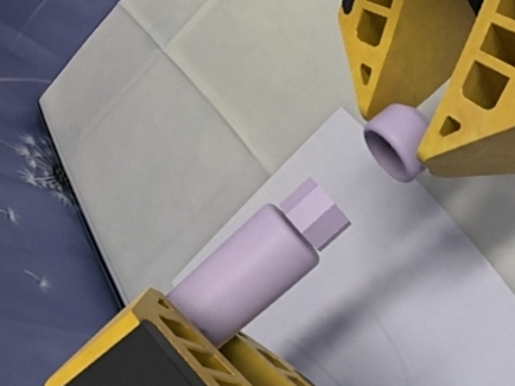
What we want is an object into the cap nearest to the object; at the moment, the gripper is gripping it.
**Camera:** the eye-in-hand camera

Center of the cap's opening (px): (385, 155)
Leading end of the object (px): (331, 200)
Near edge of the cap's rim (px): (394, 148)
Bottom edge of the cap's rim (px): (405, 180)
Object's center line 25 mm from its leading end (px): (262, 261)
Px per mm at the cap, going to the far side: 1.1
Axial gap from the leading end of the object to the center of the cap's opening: 23.3 mm
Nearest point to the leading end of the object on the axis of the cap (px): (326, 203)
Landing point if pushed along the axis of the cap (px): (394, 149)
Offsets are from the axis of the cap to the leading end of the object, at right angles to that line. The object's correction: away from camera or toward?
Away from the camera.
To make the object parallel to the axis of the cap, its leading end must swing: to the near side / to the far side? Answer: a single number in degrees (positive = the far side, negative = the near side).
10
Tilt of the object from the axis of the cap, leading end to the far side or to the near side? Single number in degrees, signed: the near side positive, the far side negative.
10
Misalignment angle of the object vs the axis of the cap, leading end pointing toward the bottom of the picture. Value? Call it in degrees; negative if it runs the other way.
-3
